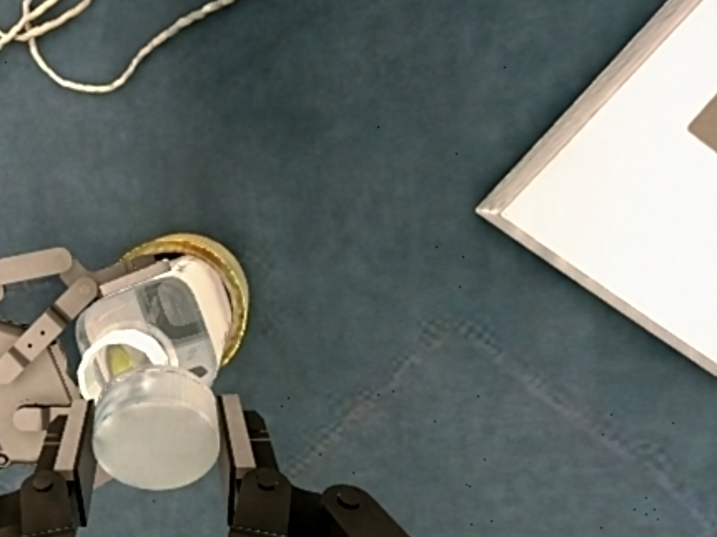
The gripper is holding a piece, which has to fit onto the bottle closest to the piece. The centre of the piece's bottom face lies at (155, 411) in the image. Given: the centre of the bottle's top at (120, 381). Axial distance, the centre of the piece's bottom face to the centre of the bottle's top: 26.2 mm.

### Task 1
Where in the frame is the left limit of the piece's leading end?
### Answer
(96, 412)
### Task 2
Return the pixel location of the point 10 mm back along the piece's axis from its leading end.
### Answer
(155, 431)
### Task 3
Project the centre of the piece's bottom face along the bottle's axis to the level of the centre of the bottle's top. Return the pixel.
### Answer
(169, 386)
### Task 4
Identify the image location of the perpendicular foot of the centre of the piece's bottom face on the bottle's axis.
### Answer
(100, 405)
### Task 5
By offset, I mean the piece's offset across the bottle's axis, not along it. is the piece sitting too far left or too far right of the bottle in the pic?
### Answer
too far right
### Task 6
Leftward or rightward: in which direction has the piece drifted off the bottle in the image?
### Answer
Rightward
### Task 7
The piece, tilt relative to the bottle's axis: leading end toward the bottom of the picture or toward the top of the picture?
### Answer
up
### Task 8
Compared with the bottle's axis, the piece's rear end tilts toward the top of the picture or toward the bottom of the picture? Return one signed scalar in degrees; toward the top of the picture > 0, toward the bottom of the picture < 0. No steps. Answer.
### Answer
-18.8
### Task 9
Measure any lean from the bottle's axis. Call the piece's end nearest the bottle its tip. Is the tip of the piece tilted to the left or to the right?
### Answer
The tip is tilted to the left.
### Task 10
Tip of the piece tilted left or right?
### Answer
Left
